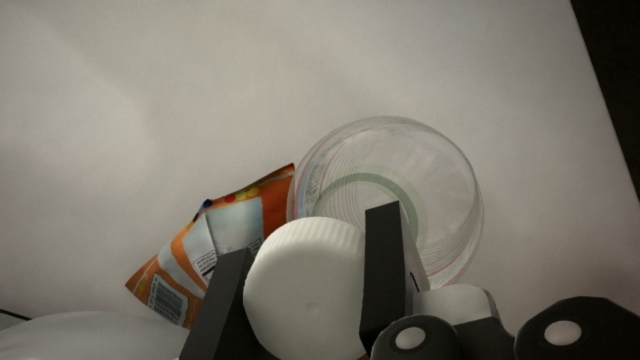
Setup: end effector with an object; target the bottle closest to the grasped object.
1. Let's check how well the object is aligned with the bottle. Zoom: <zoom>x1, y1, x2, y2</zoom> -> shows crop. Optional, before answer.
<zoom>210, 70, 500, 360</zoom>
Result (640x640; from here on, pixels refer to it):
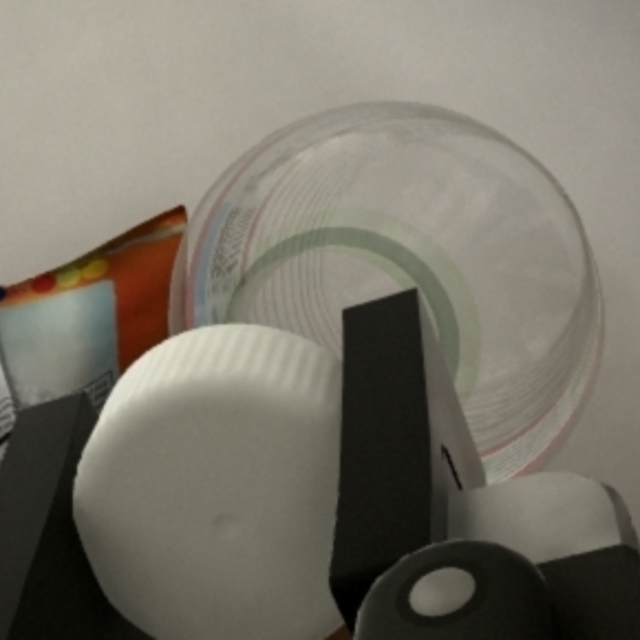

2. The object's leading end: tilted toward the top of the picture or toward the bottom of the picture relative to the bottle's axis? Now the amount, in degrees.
up, 15 deg

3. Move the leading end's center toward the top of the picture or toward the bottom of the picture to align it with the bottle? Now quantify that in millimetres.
up, 7 mm

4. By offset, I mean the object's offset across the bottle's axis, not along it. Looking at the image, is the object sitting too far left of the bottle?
Yes

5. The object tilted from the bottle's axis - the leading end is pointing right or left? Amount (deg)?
left, 5 deg

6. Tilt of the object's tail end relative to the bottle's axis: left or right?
right
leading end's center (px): (243, 466)
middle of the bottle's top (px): (337, 347)
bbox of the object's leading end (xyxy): [95, 324, 396, 599]
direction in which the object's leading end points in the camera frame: [0.13, -0.29, 0.95]
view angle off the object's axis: 27 deg

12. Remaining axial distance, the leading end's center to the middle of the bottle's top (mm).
Hard to tell from nearly end-on: roughly 32 to 49 mm. A look from the side would settle it.
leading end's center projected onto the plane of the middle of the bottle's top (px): (317, 403)
